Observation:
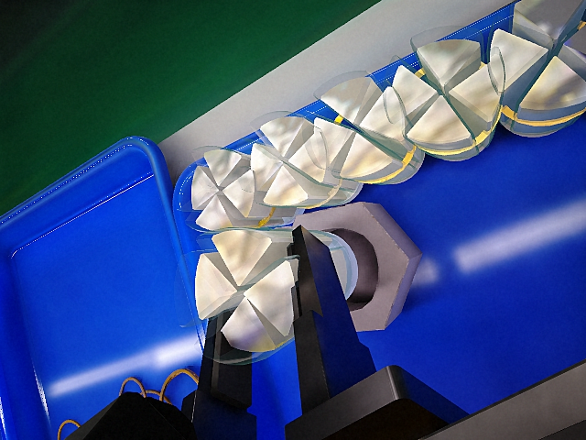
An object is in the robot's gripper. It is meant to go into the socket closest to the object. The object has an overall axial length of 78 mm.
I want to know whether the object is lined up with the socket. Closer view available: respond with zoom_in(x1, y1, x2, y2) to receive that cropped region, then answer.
zoom_in(170, 150, 450, 430)
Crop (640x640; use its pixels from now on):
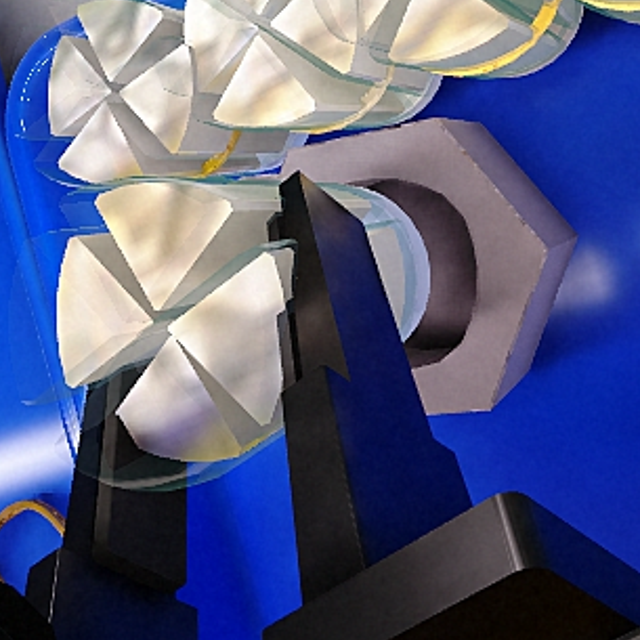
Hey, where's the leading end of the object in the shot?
(347, 272)
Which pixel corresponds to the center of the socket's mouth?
(383, 273)
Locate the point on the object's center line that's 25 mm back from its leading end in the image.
(295, 287)
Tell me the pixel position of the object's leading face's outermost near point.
(427, 247)
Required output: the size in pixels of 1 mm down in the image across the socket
4.6
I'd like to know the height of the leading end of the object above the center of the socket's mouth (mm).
13.7
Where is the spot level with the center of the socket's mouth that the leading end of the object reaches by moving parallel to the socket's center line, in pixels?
(371, 265)
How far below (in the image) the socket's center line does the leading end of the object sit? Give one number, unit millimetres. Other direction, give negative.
-2.4
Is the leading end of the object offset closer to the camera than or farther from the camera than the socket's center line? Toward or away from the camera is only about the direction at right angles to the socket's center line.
Farther
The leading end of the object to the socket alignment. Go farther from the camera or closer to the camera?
Closer
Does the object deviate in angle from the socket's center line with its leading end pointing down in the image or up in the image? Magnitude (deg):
0°
